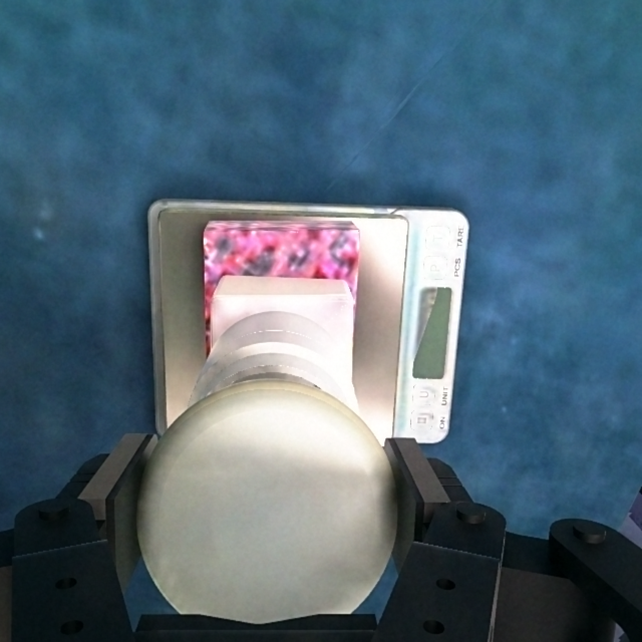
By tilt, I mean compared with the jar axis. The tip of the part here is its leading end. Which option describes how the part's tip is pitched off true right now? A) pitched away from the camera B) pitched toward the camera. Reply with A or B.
A
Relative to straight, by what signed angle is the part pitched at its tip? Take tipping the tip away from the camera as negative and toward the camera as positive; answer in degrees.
-18°
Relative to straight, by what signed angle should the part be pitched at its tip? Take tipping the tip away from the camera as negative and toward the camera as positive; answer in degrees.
+18°
